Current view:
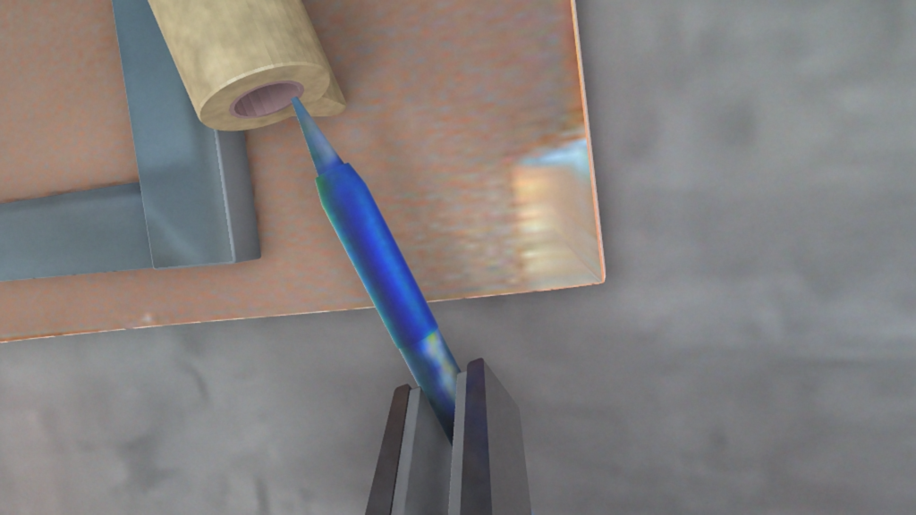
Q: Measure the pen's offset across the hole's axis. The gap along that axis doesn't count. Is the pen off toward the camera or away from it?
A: toward

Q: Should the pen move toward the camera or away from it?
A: away

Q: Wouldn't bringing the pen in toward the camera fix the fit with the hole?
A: No

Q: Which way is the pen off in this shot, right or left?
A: It's off to the right.

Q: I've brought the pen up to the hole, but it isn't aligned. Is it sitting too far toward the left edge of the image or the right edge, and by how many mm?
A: The right edge, 6 mm

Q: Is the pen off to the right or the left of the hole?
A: It's off to the right.

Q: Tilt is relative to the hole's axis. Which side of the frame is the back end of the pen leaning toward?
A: Right

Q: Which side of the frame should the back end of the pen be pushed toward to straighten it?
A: Left

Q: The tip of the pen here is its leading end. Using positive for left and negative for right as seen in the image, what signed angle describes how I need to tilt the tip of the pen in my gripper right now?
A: -4°

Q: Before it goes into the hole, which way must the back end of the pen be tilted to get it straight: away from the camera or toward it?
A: The back end must be tilted 7° toward the camera.

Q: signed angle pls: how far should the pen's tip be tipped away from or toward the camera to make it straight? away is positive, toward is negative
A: +7°

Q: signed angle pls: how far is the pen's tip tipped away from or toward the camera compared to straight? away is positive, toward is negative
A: -7°
